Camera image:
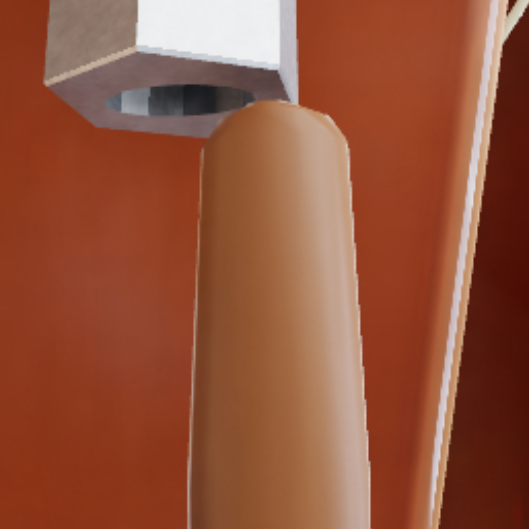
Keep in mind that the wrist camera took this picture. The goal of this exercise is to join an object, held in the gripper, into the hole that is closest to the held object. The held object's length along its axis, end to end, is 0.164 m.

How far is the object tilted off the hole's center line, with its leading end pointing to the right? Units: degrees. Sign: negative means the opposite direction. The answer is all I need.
0
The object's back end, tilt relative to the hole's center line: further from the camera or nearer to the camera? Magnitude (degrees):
0 deg
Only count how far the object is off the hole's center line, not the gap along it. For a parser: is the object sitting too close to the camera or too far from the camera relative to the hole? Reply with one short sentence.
It is too close to the camera.
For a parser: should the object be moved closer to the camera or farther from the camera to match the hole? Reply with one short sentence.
It should be moved farther from the camera.
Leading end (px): (273,115)
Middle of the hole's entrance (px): (178,101)
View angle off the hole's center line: 70 deg
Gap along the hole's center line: 4.3 mm
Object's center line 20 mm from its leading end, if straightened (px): (275,291)
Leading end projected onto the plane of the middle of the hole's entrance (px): (272,79)
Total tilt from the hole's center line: 0 deg
